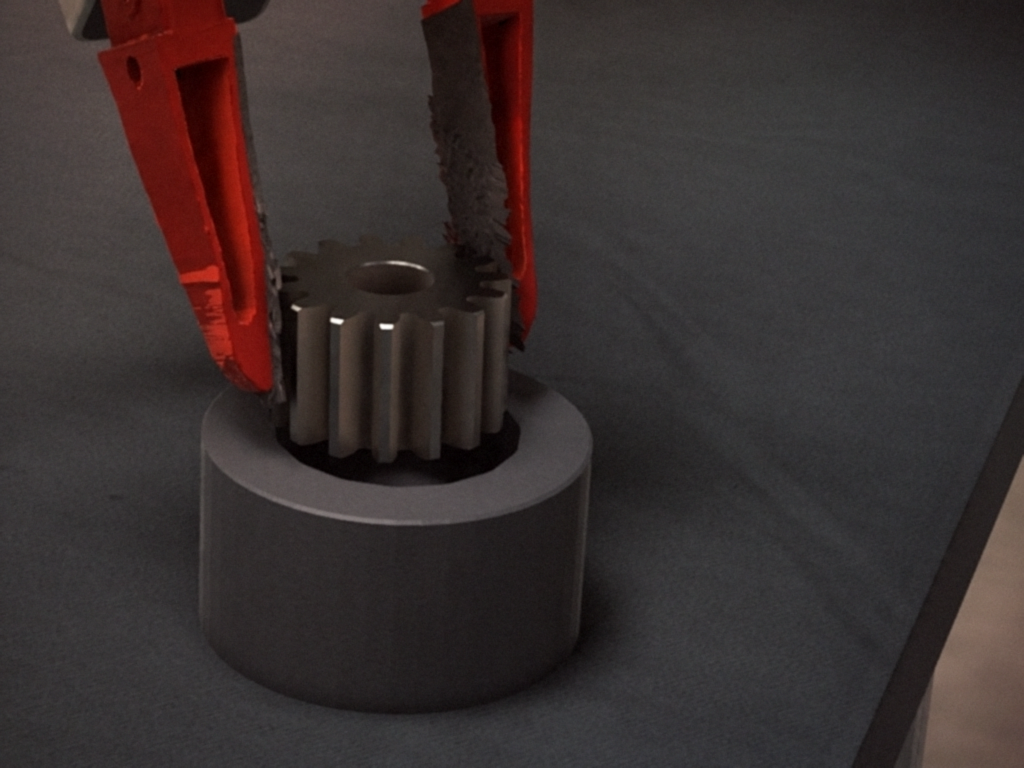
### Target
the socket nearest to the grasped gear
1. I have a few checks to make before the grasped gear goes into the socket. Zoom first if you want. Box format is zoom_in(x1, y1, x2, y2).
zoom_in(140, 130, 650, 640)
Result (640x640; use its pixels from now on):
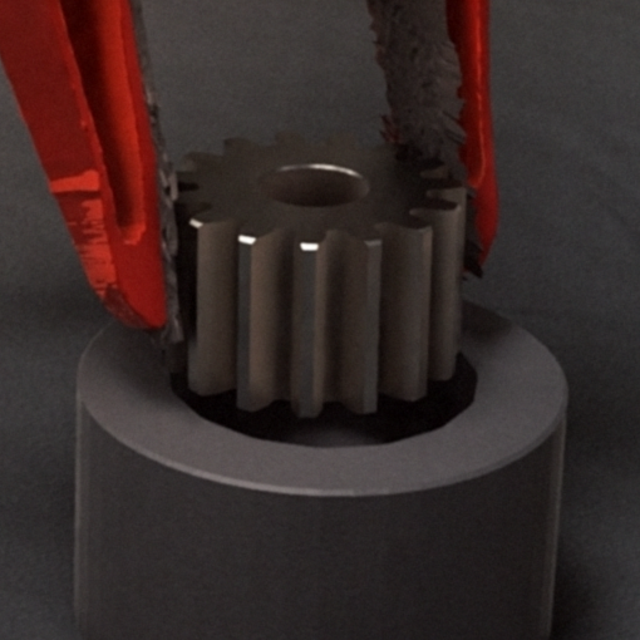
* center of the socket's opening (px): [323, 375]
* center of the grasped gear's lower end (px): [309, 353]
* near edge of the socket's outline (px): [320, 447]
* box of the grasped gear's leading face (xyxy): [160, 293, 459, 419]
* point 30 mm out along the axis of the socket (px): [332, 180]
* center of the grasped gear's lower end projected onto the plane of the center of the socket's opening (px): [309, 366]
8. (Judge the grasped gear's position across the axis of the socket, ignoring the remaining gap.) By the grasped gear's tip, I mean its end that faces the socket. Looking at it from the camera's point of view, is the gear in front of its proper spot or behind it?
behind
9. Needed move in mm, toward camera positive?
2.7 mm
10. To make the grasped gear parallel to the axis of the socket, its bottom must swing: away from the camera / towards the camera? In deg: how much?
1 degree away
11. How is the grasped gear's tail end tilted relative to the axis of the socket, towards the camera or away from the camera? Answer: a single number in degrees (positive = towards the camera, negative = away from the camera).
-1
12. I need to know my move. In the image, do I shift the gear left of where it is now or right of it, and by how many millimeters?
Right of it, 2.1 mm
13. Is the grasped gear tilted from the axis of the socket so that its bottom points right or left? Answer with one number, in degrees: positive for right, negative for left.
+1
